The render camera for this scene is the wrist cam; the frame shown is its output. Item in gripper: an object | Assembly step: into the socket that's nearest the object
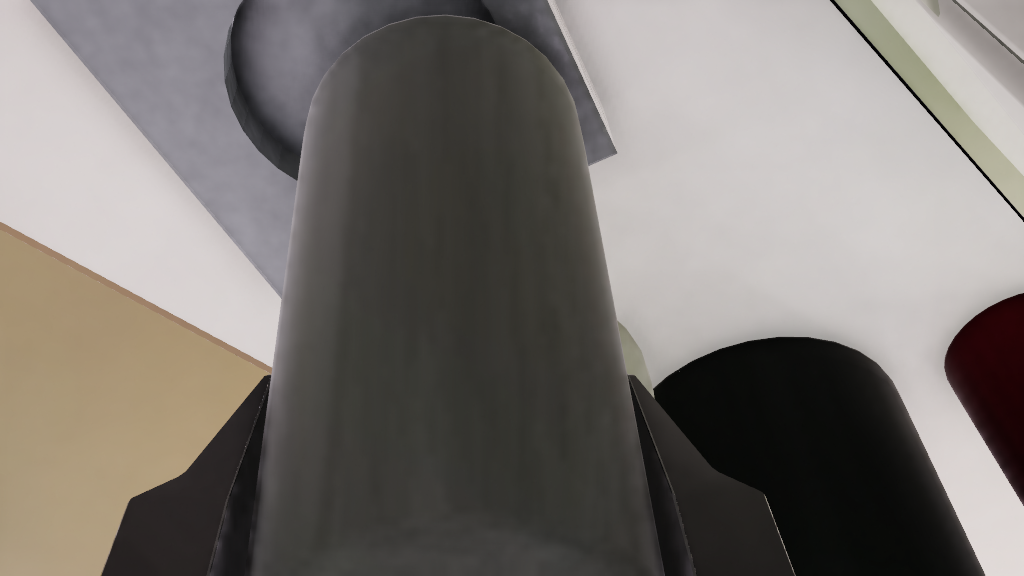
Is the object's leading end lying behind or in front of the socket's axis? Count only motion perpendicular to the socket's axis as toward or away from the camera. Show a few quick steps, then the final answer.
Leading end at (444, 141), socket at (369, 83)
Gap along the axis ≈ 17.0 mm
Pushed straight in, it lands at (442, 105)
Its miss has a component of 18.9 px away from the viewer
Scale that way ≈ 3.78 px/mm
Offset = 18.9 / 3.78 = 5.0 mm
=> behind
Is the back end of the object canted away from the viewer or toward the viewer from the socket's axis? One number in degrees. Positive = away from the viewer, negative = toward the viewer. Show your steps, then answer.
If it were straight, the object would be seen about 30° from end-on
It's seen about 30° from end-on
Its back end leans 30 - 30 = 0°
=> 0
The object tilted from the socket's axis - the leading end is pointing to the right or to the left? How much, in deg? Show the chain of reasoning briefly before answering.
Leading end at (444, 141)
50 mm back along its center line: (448, 276)
If it were straight, that would be at (451, 277)
The difference has a component of 2.6 px to the left
At about 5.35 px/mm, that's 2.6 / 5.35 = 0.5 mm
Its back end leans asin(0.5 / 50) = 1° that way, so its leading end points to the right
=> 1° right
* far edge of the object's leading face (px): (439, 248)
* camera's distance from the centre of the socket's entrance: 23.0 cm
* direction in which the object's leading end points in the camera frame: [-0.07, -0.63, 0.78]
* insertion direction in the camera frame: [-0.08, -0.63, 0.77]
